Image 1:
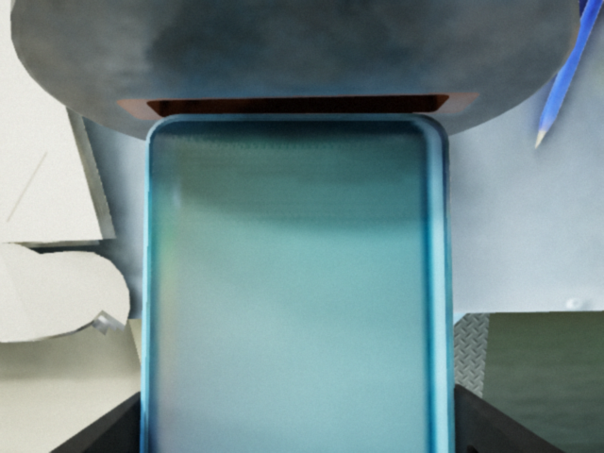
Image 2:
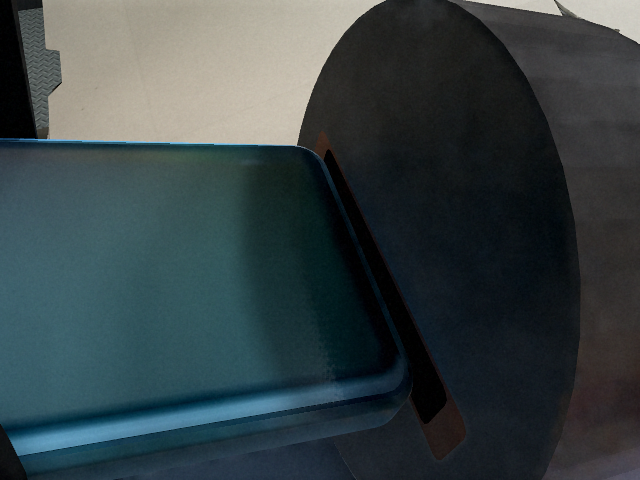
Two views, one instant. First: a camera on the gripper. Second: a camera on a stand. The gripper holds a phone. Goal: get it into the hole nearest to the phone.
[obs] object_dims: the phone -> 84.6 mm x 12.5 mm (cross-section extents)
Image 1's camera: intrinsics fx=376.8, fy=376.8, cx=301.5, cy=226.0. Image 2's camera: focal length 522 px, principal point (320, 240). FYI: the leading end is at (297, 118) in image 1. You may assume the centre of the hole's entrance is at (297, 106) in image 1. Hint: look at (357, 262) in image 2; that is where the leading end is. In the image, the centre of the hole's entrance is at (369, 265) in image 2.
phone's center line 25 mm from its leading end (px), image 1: (297, 204)
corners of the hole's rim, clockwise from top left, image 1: (143, 100), (452, 94), (435, 112), (161, 117)
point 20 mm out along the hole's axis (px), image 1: (299, 173)
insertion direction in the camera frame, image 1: [-0.02, -1.00, 0.06]
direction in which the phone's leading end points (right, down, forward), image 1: [0.00, -1.00, 0.05]
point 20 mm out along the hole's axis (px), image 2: (300, 270)
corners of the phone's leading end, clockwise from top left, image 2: (323, 152), (422, 380), (401, 405), (313, 182)
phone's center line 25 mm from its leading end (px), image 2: (266, 268)
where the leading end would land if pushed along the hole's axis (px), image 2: (371, 261)
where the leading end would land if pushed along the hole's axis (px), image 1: (297, 104)
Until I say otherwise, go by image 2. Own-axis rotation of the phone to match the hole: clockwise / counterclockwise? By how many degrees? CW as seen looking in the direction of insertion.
0.4° counterclockwise
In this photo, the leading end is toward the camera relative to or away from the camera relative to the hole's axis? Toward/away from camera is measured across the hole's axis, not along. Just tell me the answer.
toward
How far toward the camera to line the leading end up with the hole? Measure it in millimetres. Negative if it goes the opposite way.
-1
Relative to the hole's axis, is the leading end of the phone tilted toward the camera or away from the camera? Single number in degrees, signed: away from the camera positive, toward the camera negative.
-1.1
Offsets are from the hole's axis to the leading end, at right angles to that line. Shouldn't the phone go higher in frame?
No
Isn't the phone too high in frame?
Yes
